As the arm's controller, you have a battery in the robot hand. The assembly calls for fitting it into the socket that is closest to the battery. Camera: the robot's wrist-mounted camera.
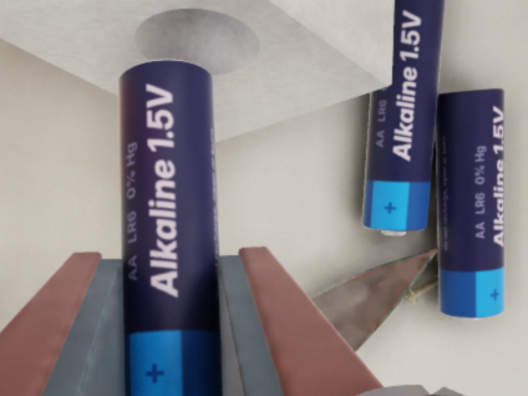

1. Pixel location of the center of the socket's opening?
(197, 44)
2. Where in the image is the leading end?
(165, 78)
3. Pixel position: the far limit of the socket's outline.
(193, 75)
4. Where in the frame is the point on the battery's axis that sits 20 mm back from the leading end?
(169, 210)
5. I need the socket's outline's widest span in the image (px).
125
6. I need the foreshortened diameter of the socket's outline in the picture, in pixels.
66
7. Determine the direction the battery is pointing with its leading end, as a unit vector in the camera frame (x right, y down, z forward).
[-0.03, -0.99, 0.14]
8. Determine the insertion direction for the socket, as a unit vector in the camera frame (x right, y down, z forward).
[0.08, -0.97, 0.21]
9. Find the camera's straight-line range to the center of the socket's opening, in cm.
12.2 cm
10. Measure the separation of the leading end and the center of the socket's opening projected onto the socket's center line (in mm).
5.6
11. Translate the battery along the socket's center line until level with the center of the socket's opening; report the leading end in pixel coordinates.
(168, 44)
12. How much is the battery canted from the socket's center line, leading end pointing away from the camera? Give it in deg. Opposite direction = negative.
-3.5
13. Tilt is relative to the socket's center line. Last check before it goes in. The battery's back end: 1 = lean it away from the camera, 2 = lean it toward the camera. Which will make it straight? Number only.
2
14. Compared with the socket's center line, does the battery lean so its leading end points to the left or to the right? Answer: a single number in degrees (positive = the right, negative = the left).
-6.6
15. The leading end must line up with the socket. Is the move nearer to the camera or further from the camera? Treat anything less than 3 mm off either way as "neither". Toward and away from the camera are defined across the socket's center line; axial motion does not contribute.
neither
